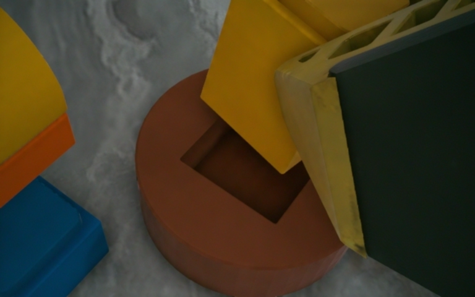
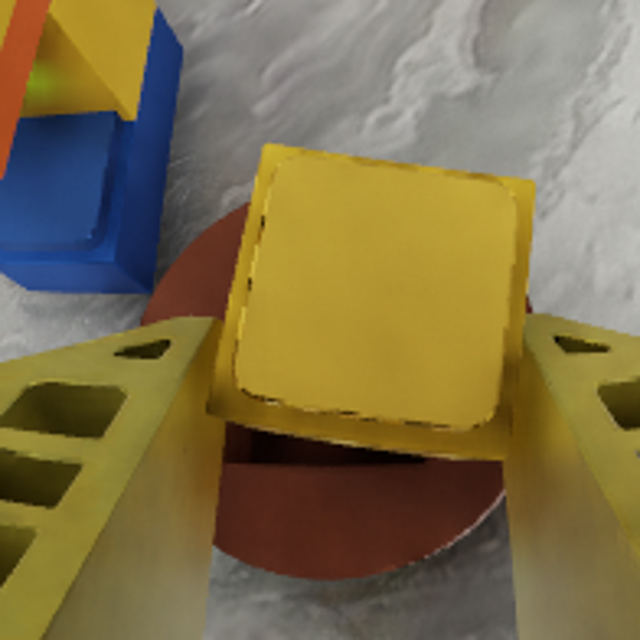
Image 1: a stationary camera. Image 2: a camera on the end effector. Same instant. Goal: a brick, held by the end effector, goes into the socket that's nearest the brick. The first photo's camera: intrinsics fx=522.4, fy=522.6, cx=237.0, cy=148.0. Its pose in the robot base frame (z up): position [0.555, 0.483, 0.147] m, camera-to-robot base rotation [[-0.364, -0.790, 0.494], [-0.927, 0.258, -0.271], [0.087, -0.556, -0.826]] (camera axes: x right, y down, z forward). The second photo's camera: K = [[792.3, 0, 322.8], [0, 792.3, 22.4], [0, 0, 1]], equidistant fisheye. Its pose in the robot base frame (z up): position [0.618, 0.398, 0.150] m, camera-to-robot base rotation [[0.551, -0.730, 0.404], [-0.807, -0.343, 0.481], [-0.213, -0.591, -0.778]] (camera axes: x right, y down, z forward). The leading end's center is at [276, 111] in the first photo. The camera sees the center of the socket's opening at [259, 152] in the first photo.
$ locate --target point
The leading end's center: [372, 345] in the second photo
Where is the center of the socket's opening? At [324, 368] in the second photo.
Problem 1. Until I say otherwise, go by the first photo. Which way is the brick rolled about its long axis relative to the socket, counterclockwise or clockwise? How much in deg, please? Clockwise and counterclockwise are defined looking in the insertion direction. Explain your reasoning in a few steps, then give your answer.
Across its leading end, its midline runs from [237, 76] to [317, 148]
Matched to the socket, that would run from [232, 79] to [322, 143]
So it's rolled about 10° clockwise
Final answer: Clockwise, 10°
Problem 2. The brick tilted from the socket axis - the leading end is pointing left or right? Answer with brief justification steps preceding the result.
Leading end at [276, 111]
30 mm back along its center line: [317, 28]
If it were straight, that would be at [295, 32]
The difference has a component of 20.5 px right
At about 4.21 px/mm, that's 20.5 / 4.21 = 4.9 mm
Its back end leans asin(4.9 / 30) = 9° that way, so its leading end points left
Final answer: Left
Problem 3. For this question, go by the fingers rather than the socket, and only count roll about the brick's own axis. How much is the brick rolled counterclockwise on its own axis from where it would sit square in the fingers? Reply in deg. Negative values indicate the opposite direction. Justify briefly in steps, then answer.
Across its leading end, its midline runs from [237, 76] to [317, 148]
Square in the fingers, that would run from [232, 79] to [322, 143]
So it's rolled about 9° clockwise
Final answer: -9
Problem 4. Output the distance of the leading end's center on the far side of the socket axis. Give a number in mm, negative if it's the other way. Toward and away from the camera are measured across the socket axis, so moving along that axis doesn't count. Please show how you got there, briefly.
The first photo: leading end at [276, 111], socket at [259, 152]
The second photo: leading end at [372, 345], socket at [324, 368]
Let g be the gap along the axis, d the offset away from the first photo's camera, and s the offset to the right in the first photo
s ≈ 2.2 mm
In the first photo it looks 12.4 mm out along the axis: 0.56 g + 0.83 d - 0.01 s = 12.4
In the second photo it looks 7.6 mm across the axis (right is positive): 0.92 d - 0.38 s = 7.6
Solving: g = 8.6 mm, d = 9.2 mm
Final answer: 9.2
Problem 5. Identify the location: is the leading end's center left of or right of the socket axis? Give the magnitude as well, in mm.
Right, 2.2 mm
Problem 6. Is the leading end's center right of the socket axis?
Yes
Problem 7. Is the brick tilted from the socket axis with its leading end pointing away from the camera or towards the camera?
Towards
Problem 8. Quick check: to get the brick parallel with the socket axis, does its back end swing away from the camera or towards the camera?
Towards
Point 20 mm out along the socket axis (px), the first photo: [268, 109]
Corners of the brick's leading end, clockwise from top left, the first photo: [199, 96], [272, 57], [349, 124], [281, 175]
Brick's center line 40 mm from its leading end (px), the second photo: [379, 293]
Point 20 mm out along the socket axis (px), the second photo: [294, 340]
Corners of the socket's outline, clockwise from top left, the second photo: [235, 280], [421, 270], [426, 463], [223, 463]
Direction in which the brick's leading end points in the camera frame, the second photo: [0.04, 0.52, 0.85]
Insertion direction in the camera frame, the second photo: [0.21, 0.59, 0.78]
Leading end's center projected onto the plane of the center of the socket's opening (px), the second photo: [380, 357]
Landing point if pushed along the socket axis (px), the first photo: [272, 129]
